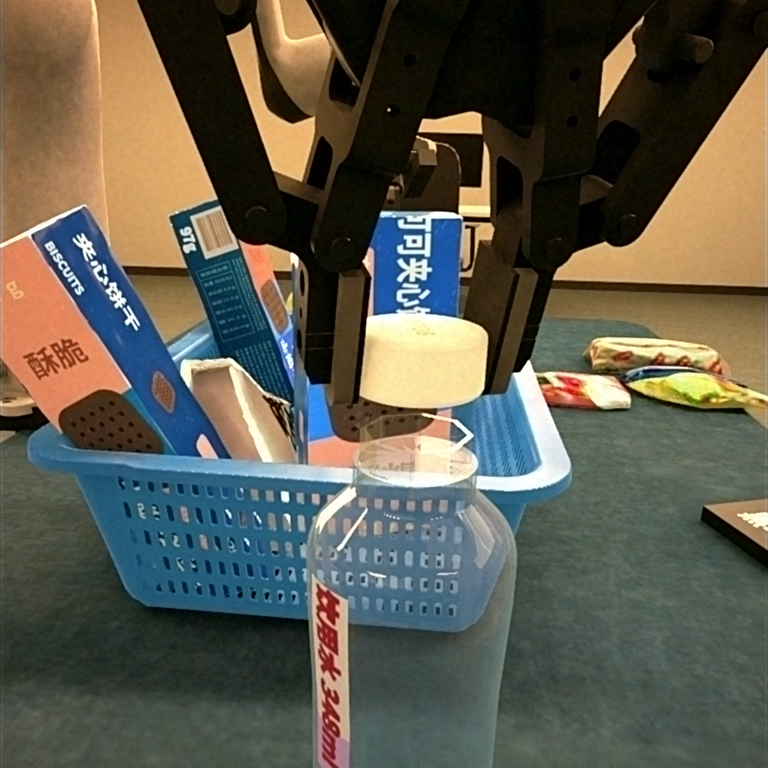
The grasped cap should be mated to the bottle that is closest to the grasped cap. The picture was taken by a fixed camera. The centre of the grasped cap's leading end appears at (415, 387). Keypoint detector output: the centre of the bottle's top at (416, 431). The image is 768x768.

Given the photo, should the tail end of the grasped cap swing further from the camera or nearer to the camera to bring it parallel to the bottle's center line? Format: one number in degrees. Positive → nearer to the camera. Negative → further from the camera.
0

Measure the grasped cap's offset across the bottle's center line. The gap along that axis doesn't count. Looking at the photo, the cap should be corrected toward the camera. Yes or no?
Yes

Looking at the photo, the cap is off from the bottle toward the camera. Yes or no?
No

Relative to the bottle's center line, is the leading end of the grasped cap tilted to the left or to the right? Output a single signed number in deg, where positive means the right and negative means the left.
0

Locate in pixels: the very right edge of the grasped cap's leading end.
(483, 390)

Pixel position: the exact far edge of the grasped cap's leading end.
(416, 368)

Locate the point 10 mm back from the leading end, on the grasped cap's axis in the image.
(417, 351)

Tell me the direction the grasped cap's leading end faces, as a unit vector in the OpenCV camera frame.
[-0.03, 0.95, 0.31]

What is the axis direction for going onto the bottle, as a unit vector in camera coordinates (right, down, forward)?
[-0.03, 0.95, 0.30]

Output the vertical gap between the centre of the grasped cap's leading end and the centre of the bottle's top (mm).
11.9

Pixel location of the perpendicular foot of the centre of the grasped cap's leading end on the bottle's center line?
(418, 390)

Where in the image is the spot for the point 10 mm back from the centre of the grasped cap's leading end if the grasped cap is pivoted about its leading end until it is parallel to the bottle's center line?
(417, 351)
